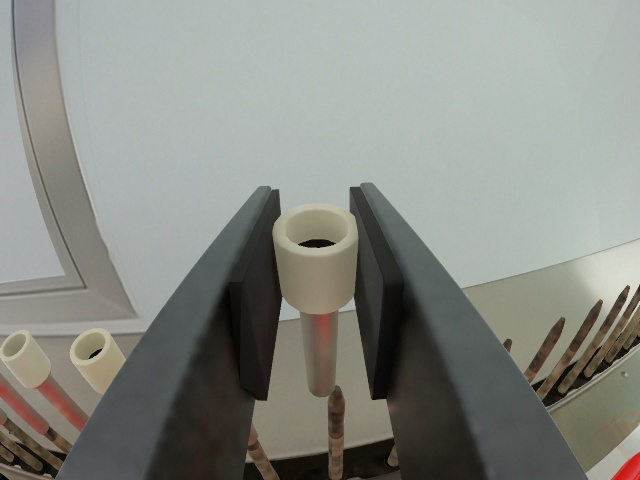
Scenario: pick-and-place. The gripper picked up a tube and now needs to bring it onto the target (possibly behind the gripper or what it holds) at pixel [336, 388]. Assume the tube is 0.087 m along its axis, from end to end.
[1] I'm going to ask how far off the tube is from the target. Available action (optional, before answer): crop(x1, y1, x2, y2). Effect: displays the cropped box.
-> crop(260, 320, 360, 420)
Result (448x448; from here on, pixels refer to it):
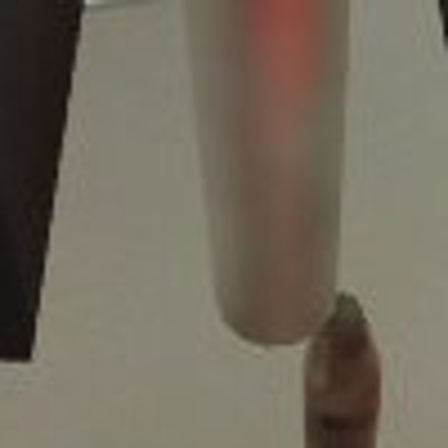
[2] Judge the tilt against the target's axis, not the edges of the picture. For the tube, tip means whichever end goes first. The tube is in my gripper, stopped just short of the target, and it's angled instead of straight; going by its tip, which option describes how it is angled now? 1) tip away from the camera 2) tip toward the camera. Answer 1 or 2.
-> 1
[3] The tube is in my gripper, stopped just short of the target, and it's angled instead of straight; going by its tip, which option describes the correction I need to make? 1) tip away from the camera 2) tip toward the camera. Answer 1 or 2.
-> 2
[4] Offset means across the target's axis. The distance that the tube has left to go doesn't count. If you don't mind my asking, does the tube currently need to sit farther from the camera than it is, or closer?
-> farther
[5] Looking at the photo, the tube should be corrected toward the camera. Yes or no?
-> No
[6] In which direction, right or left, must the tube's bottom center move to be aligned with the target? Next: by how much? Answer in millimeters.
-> right, 6.7 mm
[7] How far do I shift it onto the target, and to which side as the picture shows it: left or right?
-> 6.7 mm to the right
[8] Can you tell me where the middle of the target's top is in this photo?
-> (341, 308)
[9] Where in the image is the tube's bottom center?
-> (276, 292)
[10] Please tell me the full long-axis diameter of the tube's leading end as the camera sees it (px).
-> 123 px
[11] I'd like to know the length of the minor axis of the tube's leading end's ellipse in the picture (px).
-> 105 px
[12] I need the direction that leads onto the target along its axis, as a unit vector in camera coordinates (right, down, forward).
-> [0.04, 0.86, 0.51]
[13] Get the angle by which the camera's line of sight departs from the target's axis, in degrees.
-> 32 deg
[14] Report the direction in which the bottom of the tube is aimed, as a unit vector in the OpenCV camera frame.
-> [0.02, 0.78, 0.62]
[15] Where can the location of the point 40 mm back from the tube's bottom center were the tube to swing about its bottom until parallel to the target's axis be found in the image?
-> (259, 19)
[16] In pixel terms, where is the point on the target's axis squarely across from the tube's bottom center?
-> (341, 258)
